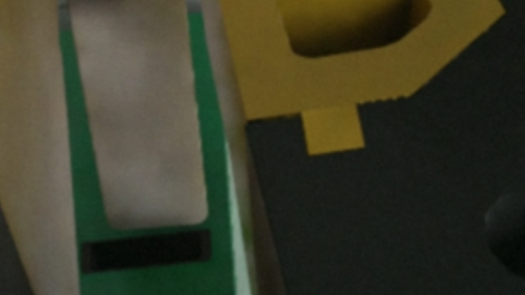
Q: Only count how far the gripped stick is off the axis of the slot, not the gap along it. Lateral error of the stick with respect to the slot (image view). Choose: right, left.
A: Right
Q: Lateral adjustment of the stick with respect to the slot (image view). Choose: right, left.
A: Left
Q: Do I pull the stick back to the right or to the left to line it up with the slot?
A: left
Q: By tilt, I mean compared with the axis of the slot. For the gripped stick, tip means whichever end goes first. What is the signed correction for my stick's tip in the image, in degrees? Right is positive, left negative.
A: 4°
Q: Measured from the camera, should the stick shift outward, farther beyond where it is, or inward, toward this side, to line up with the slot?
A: Inward
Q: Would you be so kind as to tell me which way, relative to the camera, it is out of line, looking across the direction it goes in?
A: Away from the camera
